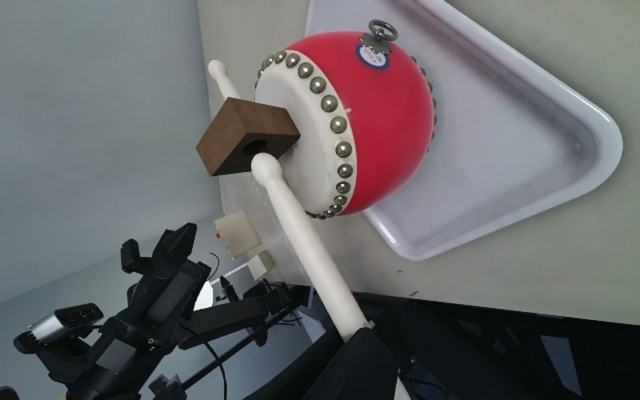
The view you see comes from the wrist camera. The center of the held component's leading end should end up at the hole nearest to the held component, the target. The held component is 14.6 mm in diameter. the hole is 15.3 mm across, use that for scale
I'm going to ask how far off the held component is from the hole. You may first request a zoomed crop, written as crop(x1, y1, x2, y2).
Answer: crop(200, 110, 340, 250)
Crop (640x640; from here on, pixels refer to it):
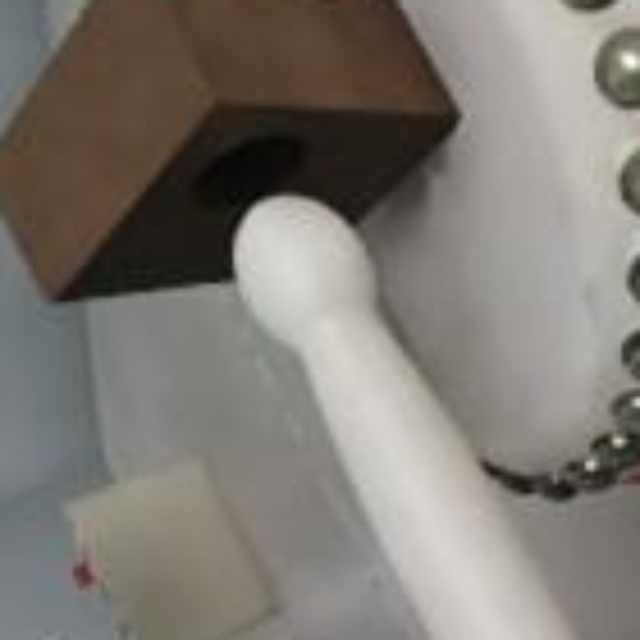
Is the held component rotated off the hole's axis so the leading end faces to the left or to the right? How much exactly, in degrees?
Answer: left, 1°
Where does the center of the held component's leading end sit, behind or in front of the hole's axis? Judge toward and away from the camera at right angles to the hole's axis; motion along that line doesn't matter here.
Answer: in front
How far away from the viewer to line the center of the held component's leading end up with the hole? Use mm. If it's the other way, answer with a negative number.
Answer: 5.0
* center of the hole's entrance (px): [250, 173]
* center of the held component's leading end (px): [266, 204]
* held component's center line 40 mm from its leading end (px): [433, 506]
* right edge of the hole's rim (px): [307, 145]
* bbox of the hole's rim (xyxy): [189, 134, 308, 208]
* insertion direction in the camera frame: [-0.49, -0.87, 0.09]
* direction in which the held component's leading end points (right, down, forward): [-0.49, -0.86, 0.11]
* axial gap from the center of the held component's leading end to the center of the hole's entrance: 6.5 mm
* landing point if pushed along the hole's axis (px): [240, 156]
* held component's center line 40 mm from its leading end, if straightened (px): [430, 508]
